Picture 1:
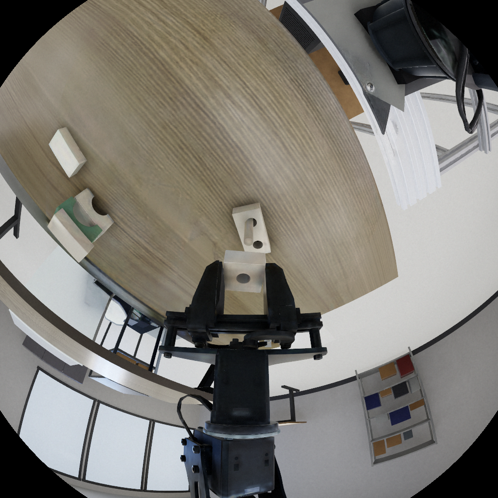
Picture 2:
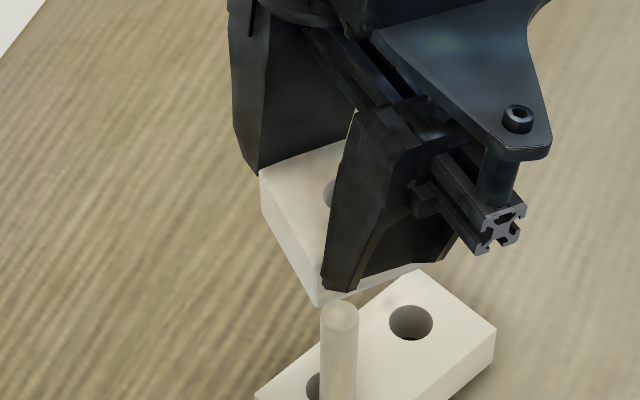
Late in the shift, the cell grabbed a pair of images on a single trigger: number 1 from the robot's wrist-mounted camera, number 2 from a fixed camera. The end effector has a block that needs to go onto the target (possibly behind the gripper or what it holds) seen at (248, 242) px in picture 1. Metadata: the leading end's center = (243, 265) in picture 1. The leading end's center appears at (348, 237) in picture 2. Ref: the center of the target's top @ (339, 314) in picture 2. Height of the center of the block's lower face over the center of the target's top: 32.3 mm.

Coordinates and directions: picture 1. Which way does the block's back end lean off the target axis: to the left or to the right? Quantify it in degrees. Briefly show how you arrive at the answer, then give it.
Leading end at (243, 265)
10 mm back along its center line: (243, 274)
If it were straight, that would be at (243, 274)
The difference has a component of 0.1 px to the right
At about 1.31 px/mm, that's 0.1 / 1.31 = 0.1 mm
Its back end leans asin(0.1 / 10) = 1° that way, so its leading end points to the left
Final answer: right, 1 degree

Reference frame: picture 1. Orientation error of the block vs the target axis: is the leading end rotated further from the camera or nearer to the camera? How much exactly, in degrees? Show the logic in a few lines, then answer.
If it were straight, the block would be seen about 43° from end-on
It's seen about 41° from end-on
Its back end leans 43 - 41 = 2° nearer to the camera, so its leading end points further from the camera
Final answer: further, 2 degrees
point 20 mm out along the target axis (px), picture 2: (341, 261)
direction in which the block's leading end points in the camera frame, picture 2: [0.03, 0.64, 0.77]
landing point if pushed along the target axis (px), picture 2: (345, 324)
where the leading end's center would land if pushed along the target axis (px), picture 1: (245, 241)

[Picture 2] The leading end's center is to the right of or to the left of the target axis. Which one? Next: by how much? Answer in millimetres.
right, 1.4 mm

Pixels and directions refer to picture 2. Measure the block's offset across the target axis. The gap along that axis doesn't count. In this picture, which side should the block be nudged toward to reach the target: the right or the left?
It should be nudged toward the left.
